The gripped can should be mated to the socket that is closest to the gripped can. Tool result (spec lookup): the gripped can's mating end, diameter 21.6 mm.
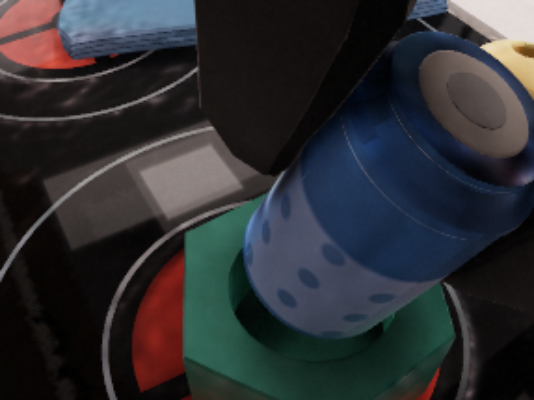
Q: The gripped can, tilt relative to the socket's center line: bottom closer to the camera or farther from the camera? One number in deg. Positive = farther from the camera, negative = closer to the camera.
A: 7
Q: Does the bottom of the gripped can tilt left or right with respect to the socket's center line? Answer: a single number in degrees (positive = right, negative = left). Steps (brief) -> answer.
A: Bottom at [319, 263]
30 mm back along its center line: [448, 130]
If it were straight, that would be at [342, 79]
The difference has a component of 110.5 px right
At about 10.48 px/mm, that's 110.5 / 10.48 = 10.5 mm
Its tail end leans asin(10.5 / 30) = 20° that way, so its bottom points left
So: -20
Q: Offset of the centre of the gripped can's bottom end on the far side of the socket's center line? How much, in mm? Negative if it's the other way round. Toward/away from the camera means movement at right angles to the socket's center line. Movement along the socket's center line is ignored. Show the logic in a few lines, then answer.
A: Bottom at [319, 263], socket at [314, 284]
Gap along the axis ≈ 4.7 mm
Pushed straight in, it lands at [316, 283]
Its miss has a component of 1.1 px farther from the camera
Scale that way ≈ 6.04 px/mm
Offset = 1.1 / 6.04 = 0.2 mm
So: 0.2
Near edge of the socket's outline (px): [303, 359]
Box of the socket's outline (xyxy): [228, 218, 399, 360]
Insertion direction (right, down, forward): [-0.01, 0.78, 0.63]
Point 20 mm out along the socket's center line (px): [327, 185]
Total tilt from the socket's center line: 22°
